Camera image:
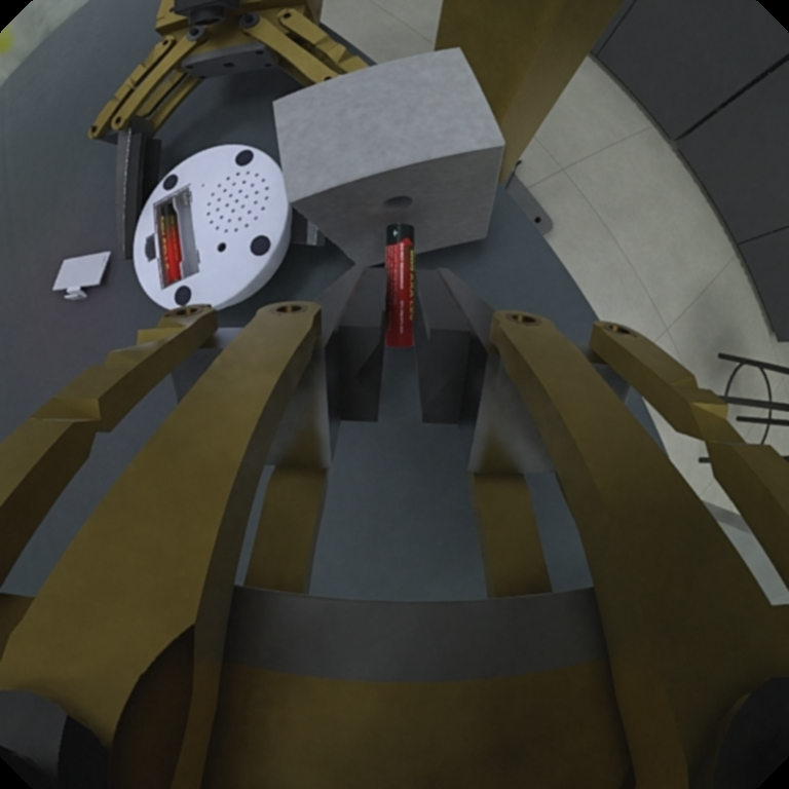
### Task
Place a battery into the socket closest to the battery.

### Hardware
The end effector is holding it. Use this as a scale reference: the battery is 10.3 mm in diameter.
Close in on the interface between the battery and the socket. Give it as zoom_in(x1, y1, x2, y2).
zoom_in(330, 130, 510, 310)
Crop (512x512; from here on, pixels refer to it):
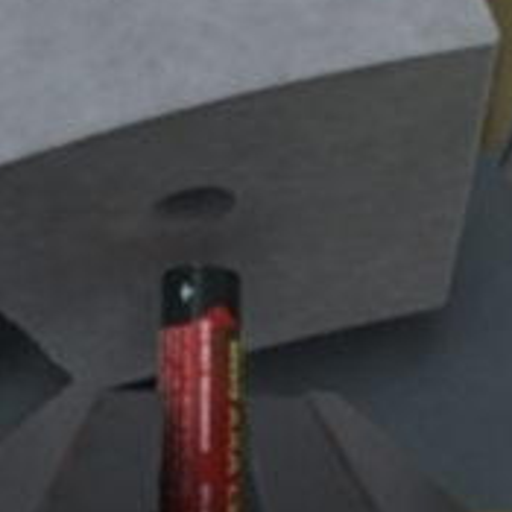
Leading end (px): (200, 266)
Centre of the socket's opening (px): (190, 209)
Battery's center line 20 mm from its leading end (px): (199, 421)
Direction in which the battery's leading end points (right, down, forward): [0.01, -0.97, -0.23]
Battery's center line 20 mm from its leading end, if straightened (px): (237, 412)
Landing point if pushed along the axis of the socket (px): (192, 236)

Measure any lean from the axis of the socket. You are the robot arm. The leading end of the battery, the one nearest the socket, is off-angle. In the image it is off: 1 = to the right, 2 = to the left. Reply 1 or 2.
1

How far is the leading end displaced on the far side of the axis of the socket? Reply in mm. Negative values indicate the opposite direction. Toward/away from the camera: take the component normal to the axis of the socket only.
8.1

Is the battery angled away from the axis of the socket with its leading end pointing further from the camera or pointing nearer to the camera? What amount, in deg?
9 deg nearer

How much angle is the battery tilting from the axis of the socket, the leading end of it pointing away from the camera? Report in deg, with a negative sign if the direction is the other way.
-9
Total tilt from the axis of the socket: 17 deg
